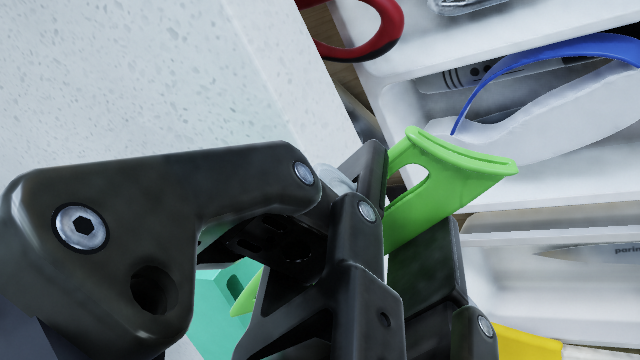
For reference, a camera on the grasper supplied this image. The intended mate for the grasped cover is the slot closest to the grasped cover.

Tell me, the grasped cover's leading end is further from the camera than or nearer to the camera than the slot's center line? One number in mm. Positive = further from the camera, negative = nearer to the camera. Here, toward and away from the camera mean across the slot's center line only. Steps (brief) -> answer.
Leading end at (232, 312), slot at (238, 292)
Gap along the axis ≈ 5.8 mm
Pushed straight in, it lands at (220, 311)
Its miss has a component of 15.0 px nearer to the camera
Scale that way ≈ 1.91 px/mm
Offset = 15.0 / 1.91 = 7.9 mm
=> -7.9
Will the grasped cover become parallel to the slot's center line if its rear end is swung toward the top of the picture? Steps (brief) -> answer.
Leading end at (232, 312)
50 mm back along its center line: (340, 243)
If it were straight, that would be at (355, 329)
The difference has a component of 83.8 px toward the top of the picture
At about 3.35 px/mm, that's 83.8 / 3.35 = 25.0 mm
Its rear end leans asin(25.0 / 50) = 30° that way, so its leading end points toward the bottom of the picture
=> no
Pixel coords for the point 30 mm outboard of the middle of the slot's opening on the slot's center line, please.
(303, 299)
